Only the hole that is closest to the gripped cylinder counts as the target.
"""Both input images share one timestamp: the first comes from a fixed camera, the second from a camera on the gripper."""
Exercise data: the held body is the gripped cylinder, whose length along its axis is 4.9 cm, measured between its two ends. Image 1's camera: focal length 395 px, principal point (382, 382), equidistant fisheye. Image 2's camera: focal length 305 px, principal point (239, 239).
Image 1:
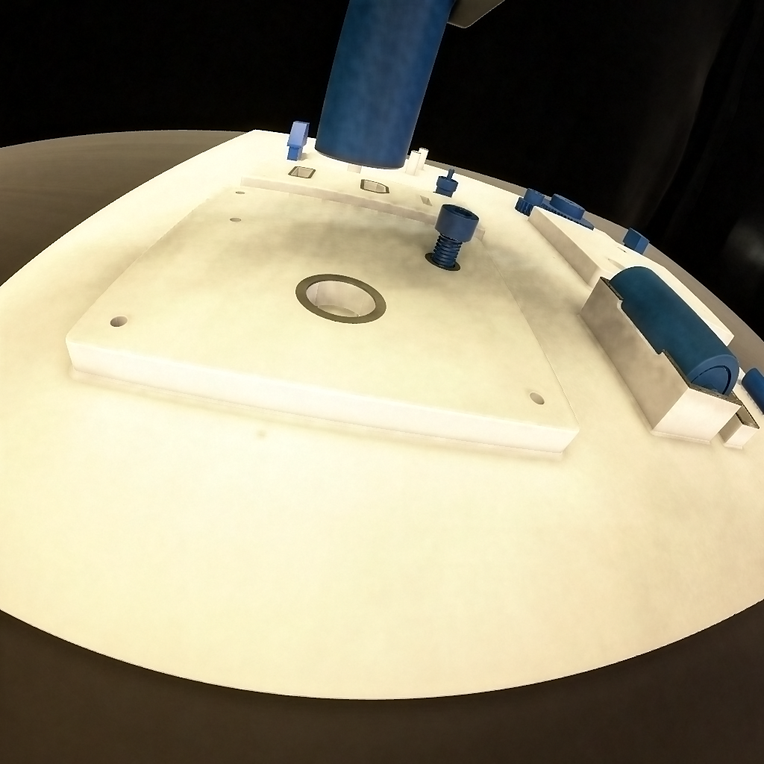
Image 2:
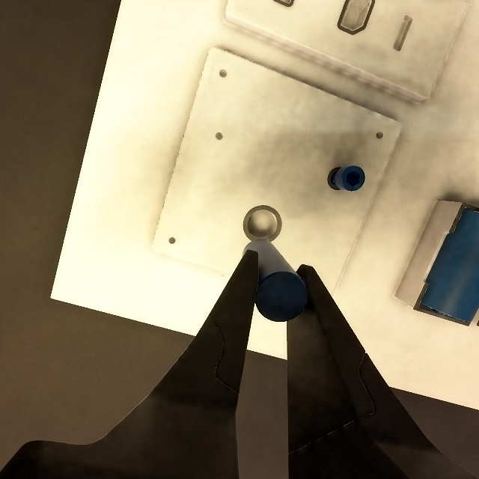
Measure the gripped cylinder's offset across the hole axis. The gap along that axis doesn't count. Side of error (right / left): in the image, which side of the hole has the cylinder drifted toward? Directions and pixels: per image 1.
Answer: Left

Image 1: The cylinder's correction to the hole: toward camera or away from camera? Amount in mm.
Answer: Away from camera, 10.4 mm.

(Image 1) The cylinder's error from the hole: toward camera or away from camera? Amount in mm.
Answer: Toward camera, 10.4 mm.

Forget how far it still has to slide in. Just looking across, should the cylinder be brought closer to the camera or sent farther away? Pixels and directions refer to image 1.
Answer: farther away
